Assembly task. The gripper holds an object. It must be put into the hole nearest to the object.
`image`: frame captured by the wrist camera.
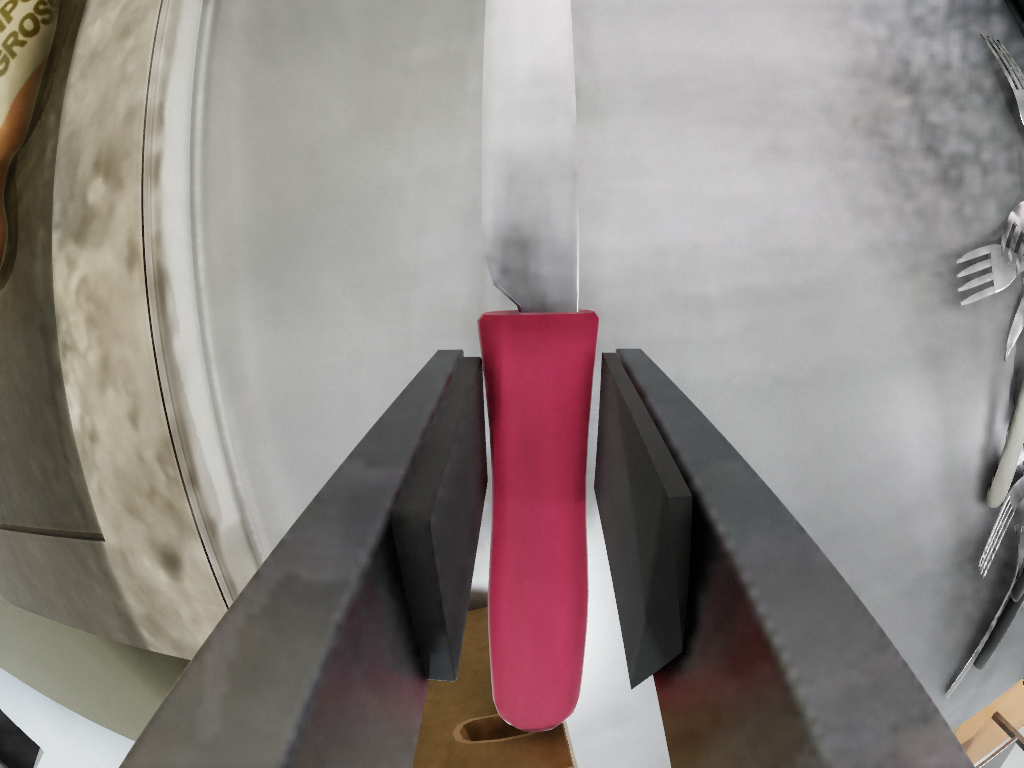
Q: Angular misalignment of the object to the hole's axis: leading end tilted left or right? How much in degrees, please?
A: 10 degrees left

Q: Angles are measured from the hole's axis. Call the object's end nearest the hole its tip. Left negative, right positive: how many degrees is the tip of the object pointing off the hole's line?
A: -10°

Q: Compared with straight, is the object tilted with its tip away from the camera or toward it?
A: It's tilted with its tip away from the camera.

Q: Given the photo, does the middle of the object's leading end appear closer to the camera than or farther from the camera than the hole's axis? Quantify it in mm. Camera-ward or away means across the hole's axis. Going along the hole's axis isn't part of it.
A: 7.2 mm closer

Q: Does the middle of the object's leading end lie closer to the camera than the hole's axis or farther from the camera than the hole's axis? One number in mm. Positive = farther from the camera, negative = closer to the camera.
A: -7.2

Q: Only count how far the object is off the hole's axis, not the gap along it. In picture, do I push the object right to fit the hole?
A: No

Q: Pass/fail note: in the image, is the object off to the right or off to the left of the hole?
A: Off to the right

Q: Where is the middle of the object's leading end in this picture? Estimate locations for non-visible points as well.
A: (535, 724)

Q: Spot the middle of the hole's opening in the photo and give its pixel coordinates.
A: (499, 727)

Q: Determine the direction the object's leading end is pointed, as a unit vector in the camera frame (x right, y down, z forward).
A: [0.02, 0.96, 0.28]

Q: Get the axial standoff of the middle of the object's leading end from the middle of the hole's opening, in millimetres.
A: 3.5

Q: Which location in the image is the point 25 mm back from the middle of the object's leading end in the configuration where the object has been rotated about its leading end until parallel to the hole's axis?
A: (511, 656)

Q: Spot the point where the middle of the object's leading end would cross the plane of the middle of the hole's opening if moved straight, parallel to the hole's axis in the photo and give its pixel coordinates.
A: (539, 732)

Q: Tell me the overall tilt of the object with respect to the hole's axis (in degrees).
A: 17
